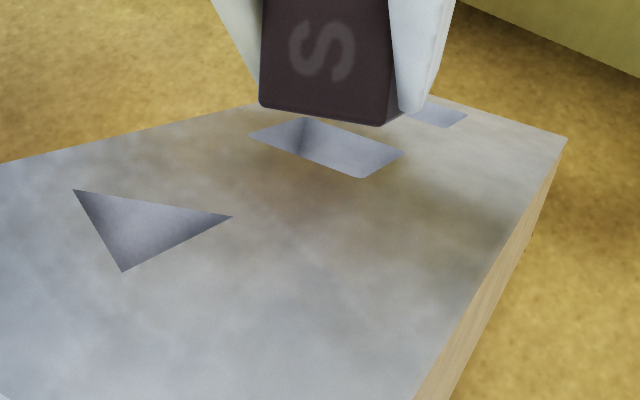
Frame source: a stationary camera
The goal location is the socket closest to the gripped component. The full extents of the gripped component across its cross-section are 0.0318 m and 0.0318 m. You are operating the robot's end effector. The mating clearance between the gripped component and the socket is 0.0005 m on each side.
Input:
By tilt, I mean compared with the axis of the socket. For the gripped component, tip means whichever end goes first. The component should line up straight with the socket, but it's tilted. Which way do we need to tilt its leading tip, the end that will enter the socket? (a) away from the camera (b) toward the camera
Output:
a
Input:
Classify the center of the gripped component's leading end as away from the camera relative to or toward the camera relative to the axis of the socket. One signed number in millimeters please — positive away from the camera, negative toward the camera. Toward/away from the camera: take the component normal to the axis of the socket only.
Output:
-5.5
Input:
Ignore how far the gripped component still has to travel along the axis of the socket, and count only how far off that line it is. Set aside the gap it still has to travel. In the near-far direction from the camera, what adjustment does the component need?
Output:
Move it farther from the camera.
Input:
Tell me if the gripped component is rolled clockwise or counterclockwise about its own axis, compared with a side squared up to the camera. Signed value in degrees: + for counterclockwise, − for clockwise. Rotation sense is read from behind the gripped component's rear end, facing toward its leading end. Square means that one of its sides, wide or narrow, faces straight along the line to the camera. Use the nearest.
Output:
-21
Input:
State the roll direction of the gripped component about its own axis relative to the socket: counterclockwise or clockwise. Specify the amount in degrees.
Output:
counterclockwise, 3°
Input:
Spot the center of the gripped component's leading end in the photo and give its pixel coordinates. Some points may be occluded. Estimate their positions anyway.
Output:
(341, 108)
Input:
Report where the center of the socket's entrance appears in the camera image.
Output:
(329, 144)
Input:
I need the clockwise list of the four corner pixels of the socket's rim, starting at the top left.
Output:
(243, 135), (304, 115), (407, 152), (361, 179)
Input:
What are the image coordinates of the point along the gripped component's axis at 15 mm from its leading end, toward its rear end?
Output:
(347, 46)
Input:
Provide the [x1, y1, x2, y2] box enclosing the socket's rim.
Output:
[243, 115, 407, 179]
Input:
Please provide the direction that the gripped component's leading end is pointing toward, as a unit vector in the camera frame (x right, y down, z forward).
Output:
[-0.08, 0.94, 0.33]
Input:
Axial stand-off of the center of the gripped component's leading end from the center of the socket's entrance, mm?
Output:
11.4 mm
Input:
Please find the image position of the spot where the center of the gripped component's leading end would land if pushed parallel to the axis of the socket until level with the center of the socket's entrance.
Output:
(331, 151)
